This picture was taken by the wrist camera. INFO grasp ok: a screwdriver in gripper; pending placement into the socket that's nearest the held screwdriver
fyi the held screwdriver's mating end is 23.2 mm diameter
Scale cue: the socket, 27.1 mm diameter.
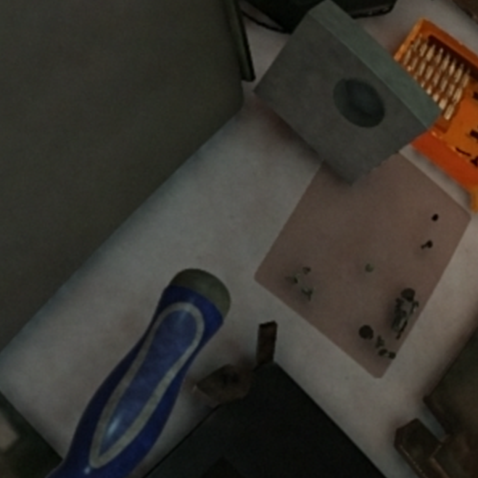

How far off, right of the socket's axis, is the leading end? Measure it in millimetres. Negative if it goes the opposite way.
+6
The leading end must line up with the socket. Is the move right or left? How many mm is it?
6 mm left
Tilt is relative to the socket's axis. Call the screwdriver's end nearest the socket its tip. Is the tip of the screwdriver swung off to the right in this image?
No.
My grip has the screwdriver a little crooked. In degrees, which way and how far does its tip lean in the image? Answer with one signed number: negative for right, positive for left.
10°
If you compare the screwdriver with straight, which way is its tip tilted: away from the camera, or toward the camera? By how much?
Away from the camera, 7 degrees
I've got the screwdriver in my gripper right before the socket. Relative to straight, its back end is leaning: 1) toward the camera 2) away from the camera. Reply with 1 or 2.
1
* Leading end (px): (208, 281)
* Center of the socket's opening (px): (358, 103)
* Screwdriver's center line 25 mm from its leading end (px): (174, 338)
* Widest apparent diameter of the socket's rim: 59 px
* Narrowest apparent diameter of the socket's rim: 41 px
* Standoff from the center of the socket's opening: 123 mm
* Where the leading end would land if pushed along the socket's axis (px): (367, 110)
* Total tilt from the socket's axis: 12 deg
